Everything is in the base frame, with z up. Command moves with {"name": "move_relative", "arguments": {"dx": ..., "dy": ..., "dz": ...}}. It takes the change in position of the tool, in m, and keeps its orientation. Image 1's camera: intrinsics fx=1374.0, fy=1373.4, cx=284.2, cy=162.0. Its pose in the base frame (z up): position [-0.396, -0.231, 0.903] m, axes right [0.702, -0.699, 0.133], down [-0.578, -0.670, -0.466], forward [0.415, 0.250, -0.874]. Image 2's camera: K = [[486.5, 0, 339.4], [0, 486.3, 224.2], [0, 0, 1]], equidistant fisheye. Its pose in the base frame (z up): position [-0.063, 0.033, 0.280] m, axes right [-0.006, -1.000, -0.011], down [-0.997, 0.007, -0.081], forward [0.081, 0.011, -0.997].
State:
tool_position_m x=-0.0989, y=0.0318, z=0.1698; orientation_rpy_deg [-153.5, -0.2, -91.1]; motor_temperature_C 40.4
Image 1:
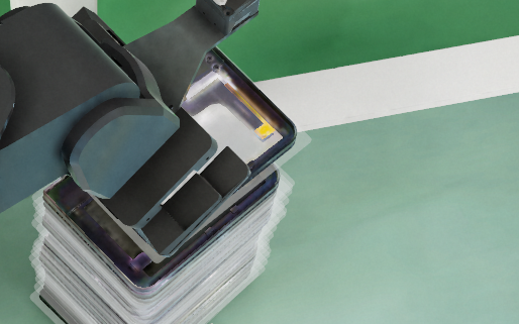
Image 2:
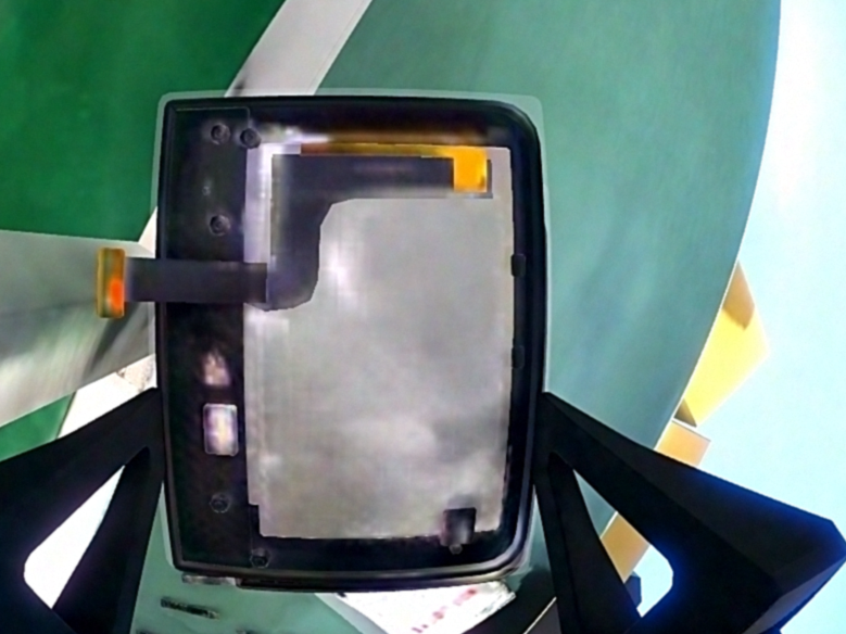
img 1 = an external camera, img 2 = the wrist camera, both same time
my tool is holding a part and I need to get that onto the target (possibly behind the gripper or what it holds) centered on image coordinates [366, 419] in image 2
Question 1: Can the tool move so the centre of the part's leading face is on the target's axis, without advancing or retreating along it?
{"name": "move_relative", "arguments": {"dx": -0.0207, "dy": -0.0043, "dz": 0.0000}}
